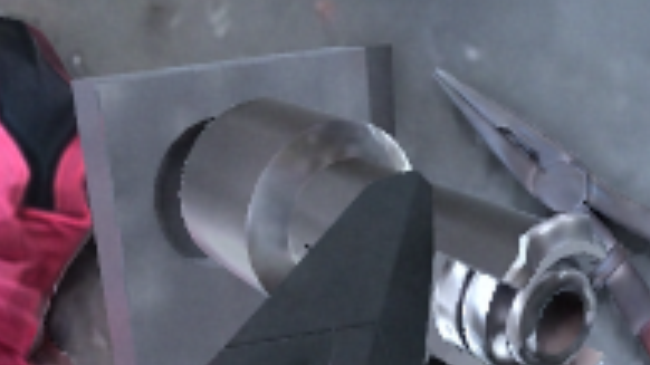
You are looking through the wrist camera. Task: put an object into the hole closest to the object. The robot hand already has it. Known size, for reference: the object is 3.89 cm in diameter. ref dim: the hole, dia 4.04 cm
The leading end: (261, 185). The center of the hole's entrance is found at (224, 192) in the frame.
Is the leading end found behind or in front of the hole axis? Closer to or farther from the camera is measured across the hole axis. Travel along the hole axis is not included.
In front
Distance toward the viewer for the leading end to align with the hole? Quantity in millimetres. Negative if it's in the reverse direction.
-12.5
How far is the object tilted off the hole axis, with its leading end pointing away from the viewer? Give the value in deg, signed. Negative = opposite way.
1
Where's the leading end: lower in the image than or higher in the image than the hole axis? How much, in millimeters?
3.8 mm higher
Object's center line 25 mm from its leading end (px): (321, 212)
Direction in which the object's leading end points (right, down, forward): [-0.54, -0.23, 0.81]
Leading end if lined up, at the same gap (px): (302, 212)
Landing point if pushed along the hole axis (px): (187, 167)
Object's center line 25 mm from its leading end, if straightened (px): (325, 200)
